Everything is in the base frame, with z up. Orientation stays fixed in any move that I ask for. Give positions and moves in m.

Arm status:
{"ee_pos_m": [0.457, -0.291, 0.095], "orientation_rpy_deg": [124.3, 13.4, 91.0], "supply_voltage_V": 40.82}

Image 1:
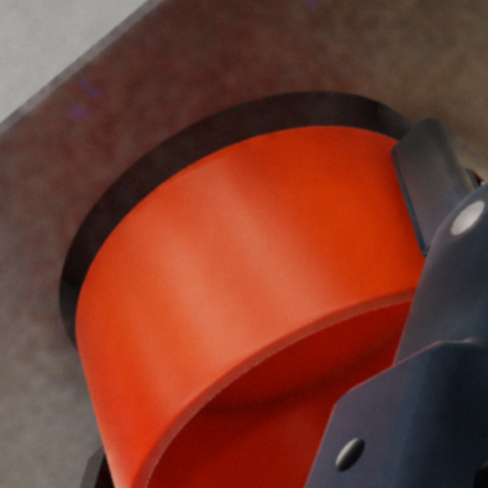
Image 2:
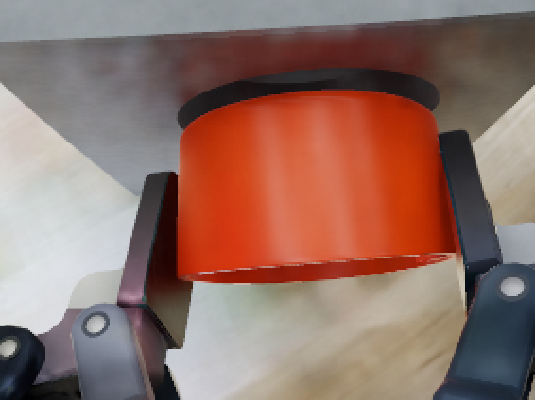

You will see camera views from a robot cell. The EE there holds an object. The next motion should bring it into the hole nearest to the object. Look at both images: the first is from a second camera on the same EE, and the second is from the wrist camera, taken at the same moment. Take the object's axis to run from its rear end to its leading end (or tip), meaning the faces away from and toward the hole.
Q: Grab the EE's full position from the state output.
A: [0.457, -0.291, 0.095]
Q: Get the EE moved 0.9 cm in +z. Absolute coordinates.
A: [0.457, -0.291, 0.104]
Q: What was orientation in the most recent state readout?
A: [124.3, 13.4, 91.0]
